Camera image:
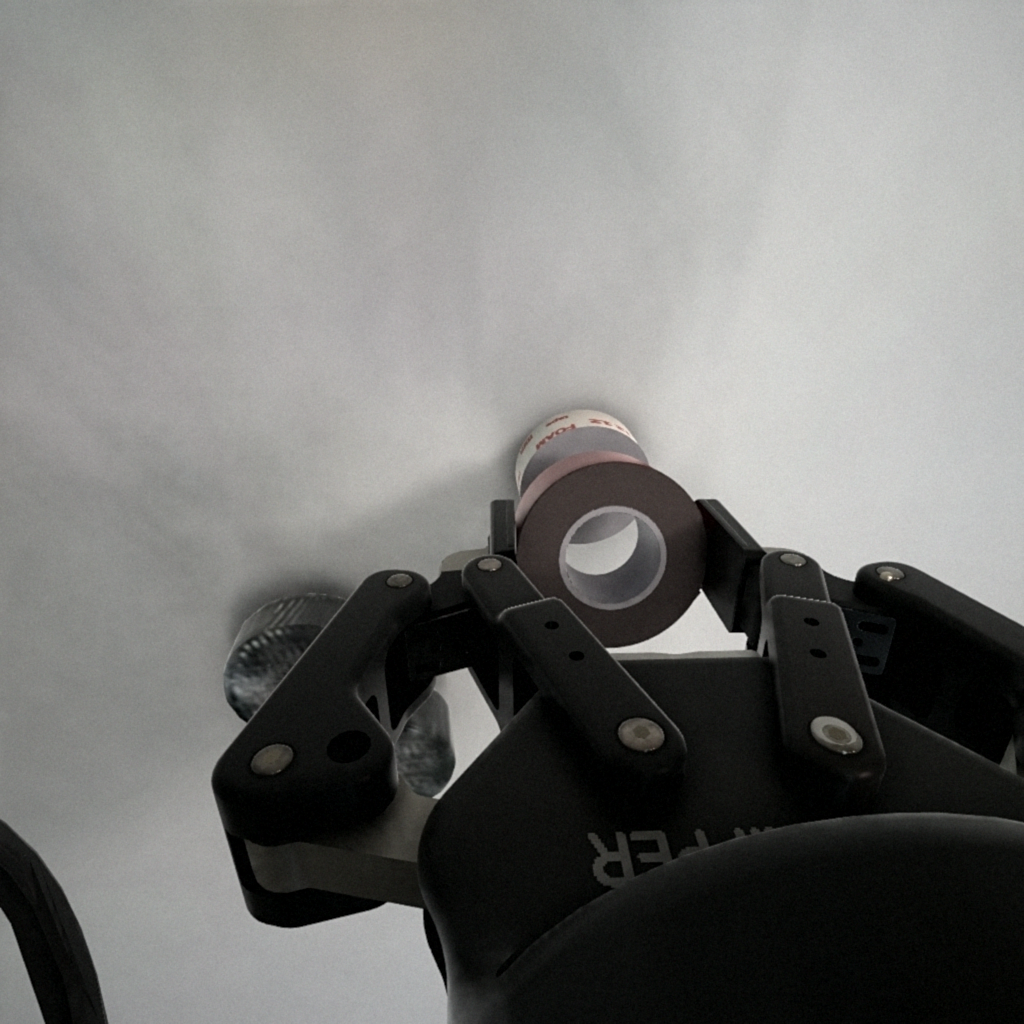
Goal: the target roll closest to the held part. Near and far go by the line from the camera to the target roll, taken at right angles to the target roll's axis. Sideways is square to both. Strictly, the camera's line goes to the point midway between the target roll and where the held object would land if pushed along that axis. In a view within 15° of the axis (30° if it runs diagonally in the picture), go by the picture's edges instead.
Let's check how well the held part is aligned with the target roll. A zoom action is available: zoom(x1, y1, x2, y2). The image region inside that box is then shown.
zoom(450, 350, 810, 710)
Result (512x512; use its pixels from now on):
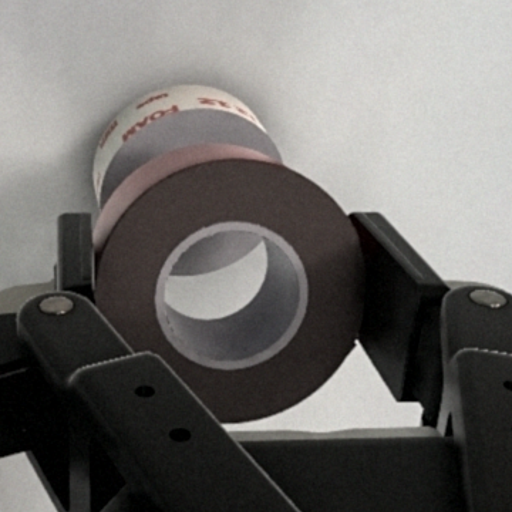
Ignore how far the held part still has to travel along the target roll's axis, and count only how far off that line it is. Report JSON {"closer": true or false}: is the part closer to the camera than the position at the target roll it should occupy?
{"closer": false}
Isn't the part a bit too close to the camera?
No
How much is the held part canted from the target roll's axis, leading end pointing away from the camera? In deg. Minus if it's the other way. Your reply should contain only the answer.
18
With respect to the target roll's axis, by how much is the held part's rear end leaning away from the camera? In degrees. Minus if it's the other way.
-18
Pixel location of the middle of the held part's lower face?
[210, 264]
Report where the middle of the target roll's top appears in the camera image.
[193, 196]
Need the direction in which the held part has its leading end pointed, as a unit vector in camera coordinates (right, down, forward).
[-0.03, -0.21, 0.98]
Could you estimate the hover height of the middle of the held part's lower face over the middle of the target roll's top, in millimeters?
25.4 mm
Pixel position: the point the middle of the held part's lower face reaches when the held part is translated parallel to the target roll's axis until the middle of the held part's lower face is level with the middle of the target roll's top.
[187, 209]
